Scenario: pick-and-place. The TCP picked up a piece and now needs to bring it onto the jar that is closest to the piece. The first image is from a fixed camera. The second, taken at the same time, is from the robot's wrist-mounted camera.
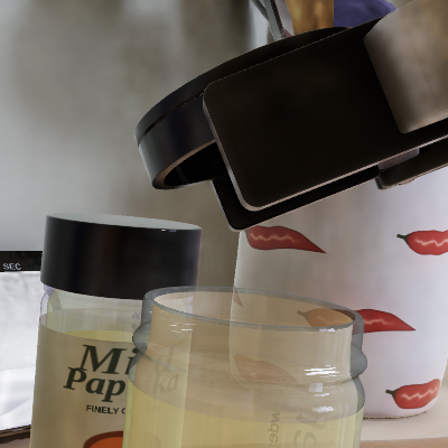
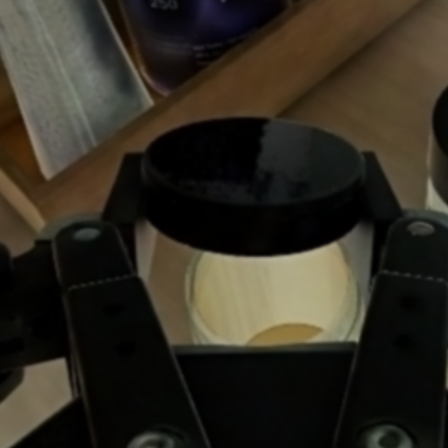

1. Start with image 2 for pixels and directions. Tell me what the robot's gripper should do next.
Swing the piece's top 13° left and 26° towards the camera, pivoting on its lower end. Then push it straight on.

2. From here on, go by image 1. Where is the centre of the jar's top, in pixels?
(252, 303)

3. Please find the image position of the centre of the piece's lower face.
(268, 140)

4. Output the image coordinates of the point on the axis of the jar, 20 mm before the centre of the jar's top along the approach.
(262, 206)

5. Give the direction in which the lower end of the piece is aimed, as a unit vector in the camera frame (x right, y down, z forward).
[0.37, 0.93, -0.09]

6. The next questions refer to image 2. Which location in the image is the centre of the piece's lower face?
(252, 199)

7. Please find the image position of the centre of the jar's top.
(269, 275)

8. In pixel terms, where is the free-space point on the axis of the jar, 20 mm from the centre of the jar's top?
(260, 232)

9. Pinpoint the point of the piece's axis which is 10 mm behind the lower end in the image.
(254, 159)

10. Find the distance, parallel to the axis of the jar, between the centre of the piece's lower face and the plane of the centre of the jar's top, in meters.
0.0333 m

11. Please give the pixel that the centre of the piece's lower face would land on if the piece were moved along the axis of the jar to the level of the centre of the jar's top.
(269, 274)

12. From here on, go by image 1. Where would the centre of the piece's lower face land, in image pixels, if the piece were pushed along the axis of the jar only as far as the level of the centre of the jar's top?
(251, 303)

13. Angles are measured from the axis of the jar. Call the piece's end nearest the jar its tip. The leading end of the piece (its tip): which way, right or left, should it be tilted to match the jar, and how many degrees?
Left, 28°
